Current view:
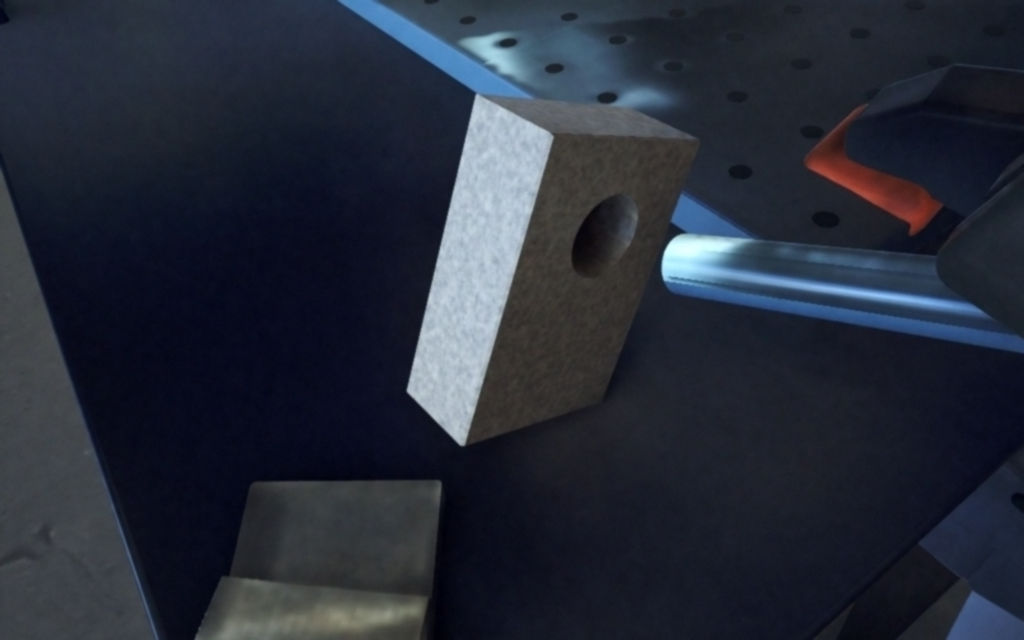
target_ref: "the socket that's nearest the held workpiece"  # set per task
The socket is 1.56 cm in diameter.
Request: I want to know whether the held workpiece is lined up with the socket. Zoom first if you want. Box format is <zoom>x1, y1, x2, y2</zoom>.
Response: <zoom>460, 60, 870, 470</zoom>
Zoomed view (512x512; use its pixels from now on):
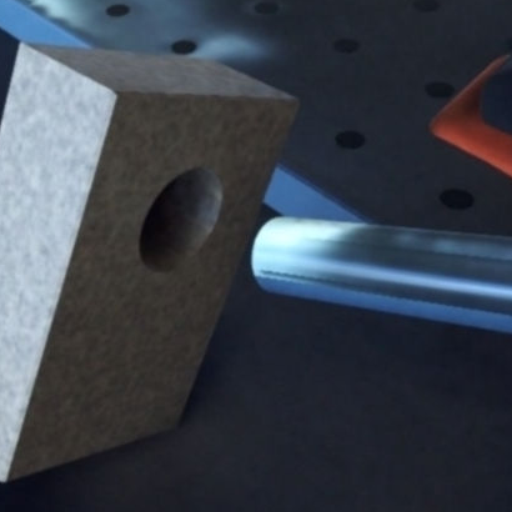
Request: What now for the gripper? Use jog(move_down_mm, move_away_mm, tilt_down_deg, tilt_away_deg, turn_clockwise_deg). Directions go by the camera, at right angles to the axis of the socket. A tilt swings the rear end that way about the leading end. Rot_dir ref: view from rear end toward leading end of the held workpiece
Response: jog(2.6, -5.1, 18, 13, 0)
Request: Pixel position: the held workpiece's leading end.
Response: x=274, y=254
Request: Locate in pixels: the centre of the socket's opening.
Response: x=181, y=221
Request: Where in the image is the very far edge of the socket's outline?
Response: x=208, y=236
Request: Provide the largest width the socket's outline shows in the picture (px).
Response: 117
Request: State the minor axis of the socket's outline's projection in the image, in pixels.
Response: 65
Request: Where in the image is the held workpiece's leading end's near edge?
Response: x=252, y=243
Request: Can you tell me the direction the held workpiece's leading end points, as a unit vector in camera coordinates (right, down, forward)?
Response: [-0.62, -0.16, 0.77]
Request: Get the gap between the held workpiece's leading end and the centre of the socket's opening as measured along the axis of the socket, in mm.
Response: 12
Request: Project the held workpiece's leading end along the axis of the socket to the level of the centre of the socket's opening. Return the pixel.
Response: x=209, y=215
